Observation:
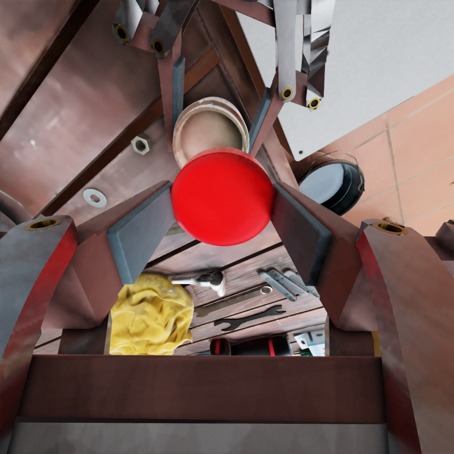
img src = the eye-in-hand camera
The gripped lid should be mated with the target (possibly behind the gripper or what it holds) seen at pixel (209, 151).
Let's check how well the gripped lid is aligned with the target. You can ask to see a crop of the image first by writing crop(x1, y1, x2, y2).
crop(110, 50, 320, 260)
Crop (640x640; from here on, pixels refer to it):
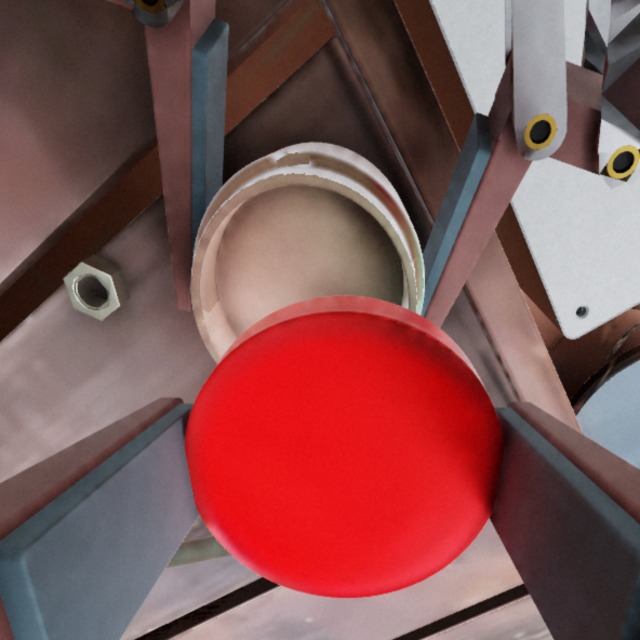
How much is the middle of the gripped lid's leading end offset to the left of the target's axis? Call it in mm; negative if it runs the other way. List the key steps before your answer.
Leading end at (345, 448), target at (304, 308)
Gap along the axis ≈ 34.5 mm
Pushed straight on, it lands at (348, 380)
Its miss has a component of 52.2 px to the right
Scale that way ≈ 4.27 px/mm
Offset = 52.2 / 4.27 = 12.2 mm
Final answer: -12.2
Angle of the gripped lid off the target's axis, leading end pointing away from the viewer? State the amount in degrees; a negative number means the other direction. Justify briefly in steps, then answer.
If it were straight, the gripped lid would be seen about 29° from end-on
It's seen about 26° from end-on
Its rear end leans 29 - 26 = 3° toward the viewer, so its leading end points away from the viewer
Final answer: 3
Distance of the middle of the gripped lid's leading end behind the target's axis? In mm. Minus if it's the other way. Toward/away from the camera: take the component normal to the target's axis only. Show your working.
Leading end at (345, 448), target at (304, 308)
Gap along the axis ≈ 34.5 mm
Pushed straight on, it lands at (348, 380)
Its miss has a component of 63.8 px away from the viewer
Scale that way ≈ 4.25 px/mm
Offset = 63.8 / 4.25 = 15.0 mm
Final answer: 15.0
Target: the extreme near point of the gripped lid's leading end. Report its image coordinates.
(371, 296)
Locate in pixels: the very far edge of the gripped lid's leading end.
(327, 561)
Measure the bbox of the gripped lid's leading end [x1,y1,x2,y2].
[200, 294, 490, 562]
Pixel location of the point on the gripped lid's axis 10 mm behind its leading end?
(344, 473)
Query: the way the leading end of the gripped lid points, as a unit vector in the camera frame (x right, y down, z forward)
[0.01, -0.58, 0.82]
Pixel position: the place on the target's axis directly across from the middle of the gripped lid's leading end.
(289, 364)
